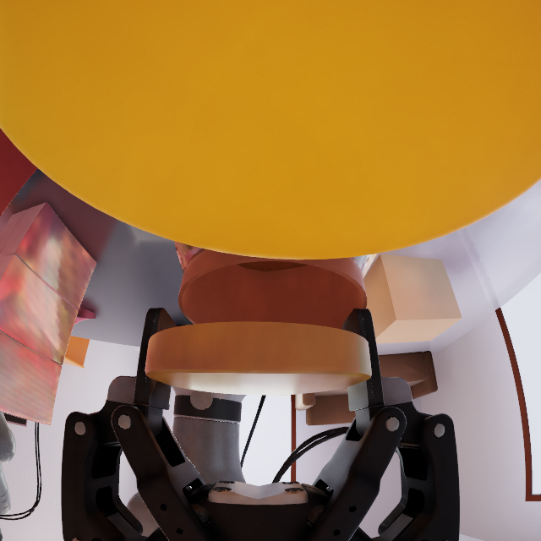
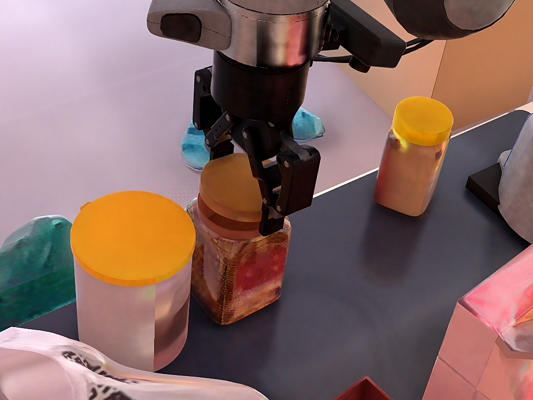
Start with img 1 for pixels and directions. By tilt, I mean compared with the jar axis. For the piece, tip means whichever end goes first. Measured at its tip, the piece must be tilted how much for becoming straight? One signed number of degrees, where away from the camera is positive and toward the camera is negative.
+4°

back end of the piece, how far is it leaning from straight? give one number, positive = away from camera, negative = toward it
+4°

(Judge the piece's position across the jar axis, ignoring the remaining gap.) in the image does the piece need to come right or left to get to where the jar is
right

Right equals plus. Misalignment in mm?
-4.9 mm
